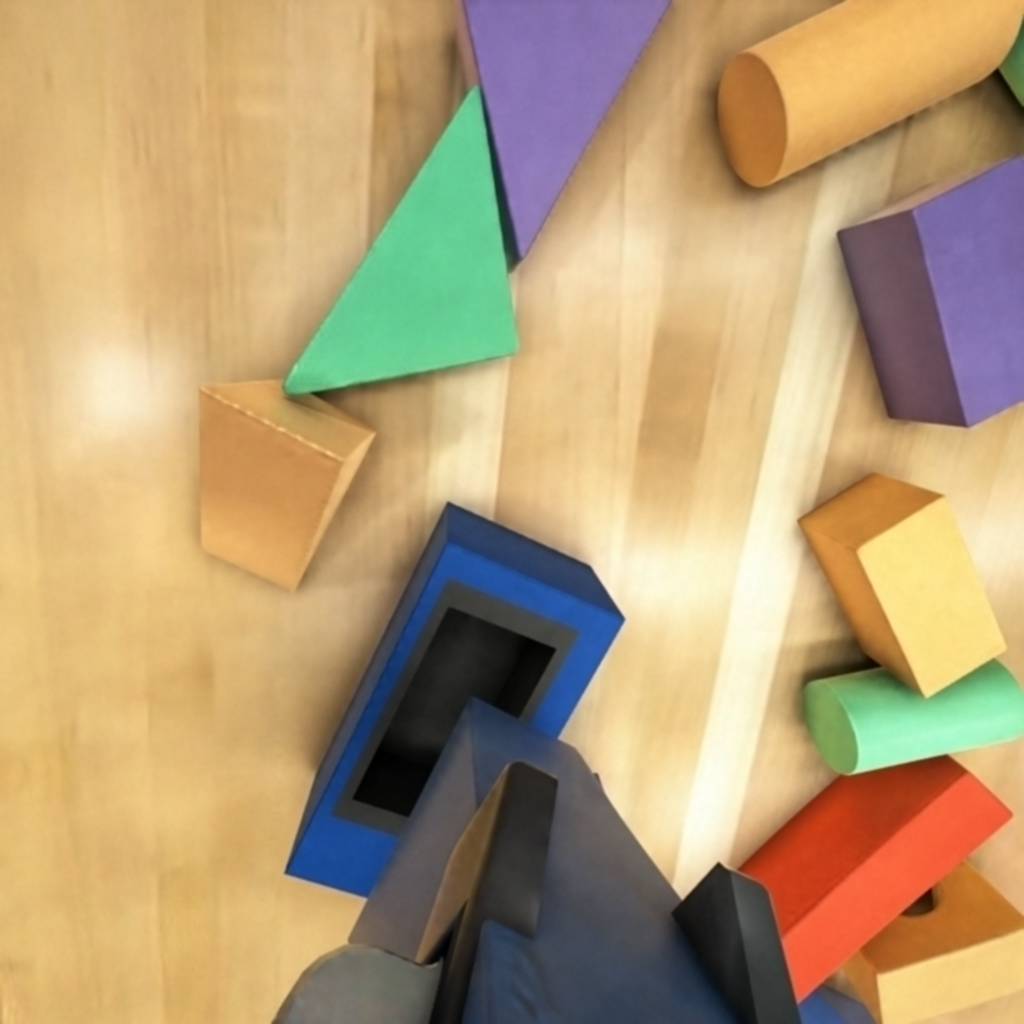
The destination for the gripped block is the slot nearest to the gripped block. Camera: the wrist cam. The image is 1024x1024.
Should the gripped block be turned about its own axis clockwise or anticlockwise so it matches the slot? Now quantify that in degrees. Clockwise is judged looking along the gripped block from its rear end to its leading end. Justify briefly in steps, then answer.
Across its leading end, its midline runs from (411, 810) to (520, 867)
Matched to the slot, that would run from (410, 814) to (521, 864)
So it's rolled about 3° clockwise
Answer: 3° anticlockwise
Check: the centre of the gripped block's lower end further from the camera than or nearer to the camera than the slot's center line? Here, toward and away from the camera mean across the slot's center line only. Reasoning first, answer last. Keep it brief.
Leading end at (466, 839), slot at (452, 725)
Gap along the axis ≈ 27.7 mm
Pushed straight in, it lands at (464, 775)
Its miss has a component of 50.1 px further from the camera
Scale that way ≈ 2.56 px/mm
Offset = 50.1 / 2.56 = 19.6 mm
Answer: Further
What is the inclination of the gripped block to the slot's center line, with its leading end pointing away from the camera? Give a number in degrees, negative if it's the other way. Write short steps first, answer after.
If it were straight, the gripped block would be seen about 44° from end-on
It's seen about 20° from end-on
Its rear end leans 44 - 20 = 24° nearer to the camera, so its leading end points further from the camera
Answer: 24
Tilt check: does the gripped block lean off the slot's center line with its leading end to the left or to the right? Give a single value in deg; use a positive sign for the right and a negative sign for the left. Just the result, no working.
1
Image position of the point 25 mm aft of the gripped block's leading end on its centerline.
(466, 877)
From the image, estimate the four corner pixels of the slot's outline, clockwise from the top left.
(449, 604), (557, 649), (455, 833), (351, 799)
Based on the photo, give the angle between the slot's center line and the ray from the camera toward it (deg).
35
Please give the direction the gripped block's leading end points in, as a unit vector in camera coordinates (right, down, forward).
[-0.08, 0.16, 0.98]
